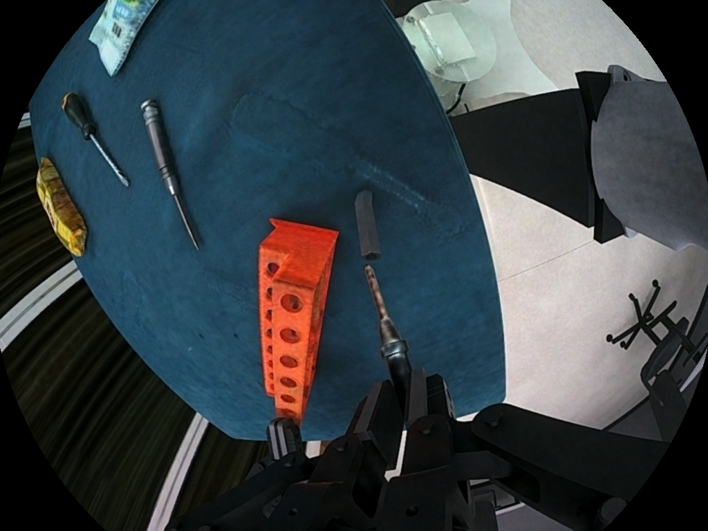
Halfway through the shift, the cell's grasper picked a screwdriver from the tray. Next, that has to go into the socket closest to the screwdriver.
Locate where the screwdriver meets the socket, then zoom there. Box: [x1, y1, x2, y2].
[300, 230, 400, 330]
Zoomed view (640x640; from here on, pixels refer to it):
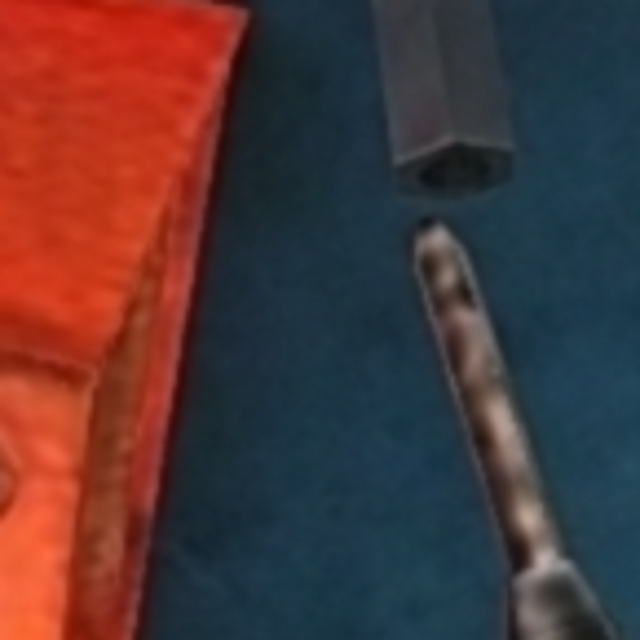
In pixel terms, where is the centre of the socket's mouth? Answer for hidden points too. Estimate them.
(455, 172)
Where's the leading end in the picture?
(429, 223)
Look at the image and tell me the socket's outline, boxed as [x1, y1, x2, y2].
[417, 155, 492, 189]
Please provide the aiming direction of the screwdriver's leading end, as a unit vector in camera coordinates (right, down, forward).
[-0.23, -0.81, 0.54]
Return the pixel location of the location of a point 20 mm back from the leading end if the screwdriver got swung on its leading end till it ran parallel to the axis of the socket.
(458, 441)
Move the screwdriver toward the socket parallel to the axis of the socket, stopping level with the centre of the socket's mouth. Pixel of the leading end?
(421, 170)
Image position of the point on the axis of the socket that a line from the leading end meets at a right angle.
(462, 224)
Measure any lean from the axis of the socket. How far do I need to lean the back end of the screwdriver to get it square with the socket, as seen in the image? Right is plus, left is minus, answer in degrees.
-9°
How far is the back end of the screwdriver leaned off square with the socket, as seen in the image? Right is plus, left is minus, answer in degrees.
9°
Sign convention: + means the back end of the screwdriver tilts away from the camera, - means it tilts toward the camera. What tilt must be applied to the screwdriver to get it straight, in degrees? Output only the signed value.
+9
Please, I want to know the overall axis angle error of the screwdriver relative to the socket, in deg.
12
